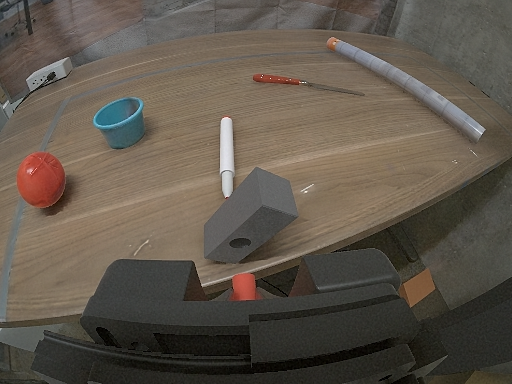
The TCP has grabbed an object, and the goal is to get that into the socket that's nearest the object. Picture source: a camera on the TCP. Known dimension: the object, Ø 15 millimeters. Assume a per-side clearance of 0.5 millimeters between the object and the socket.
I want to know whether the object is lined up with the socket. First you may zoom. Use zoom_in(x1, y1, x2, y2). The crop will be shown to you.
zoom_in(190, 200, 310, 320)
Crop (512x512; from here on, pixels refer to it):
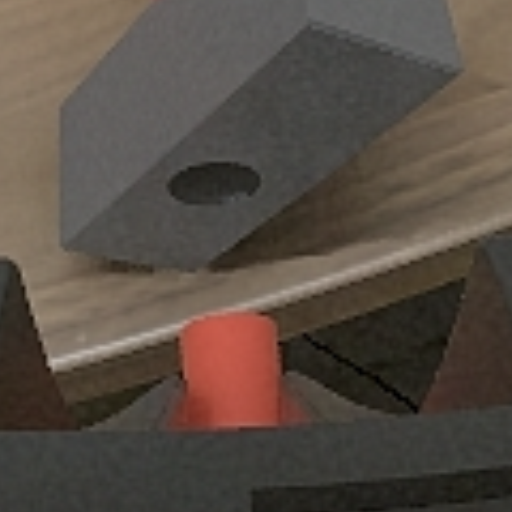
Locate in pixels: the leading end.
x=227, y=328
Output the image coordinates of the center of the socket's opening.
x=214, y=184
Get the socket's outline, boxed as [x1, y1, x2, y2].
[167, 161, 260, 206]
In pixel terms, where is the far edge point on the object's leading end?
x=229, y=343
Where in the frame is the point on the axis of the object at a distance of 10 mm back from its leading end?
x=233, y=387
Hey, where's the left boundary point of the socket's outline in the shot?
x=167, y=188
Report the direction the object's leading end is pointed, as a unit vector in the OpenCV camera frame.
[-0.10, -0.77, 0.63]
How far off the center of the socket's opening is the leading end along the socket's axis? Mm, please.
26 mm
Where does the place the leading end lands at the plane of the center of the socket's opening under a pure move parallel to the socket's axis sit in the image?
x=214, y=182
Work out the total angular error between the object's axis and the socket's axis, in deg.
0.7
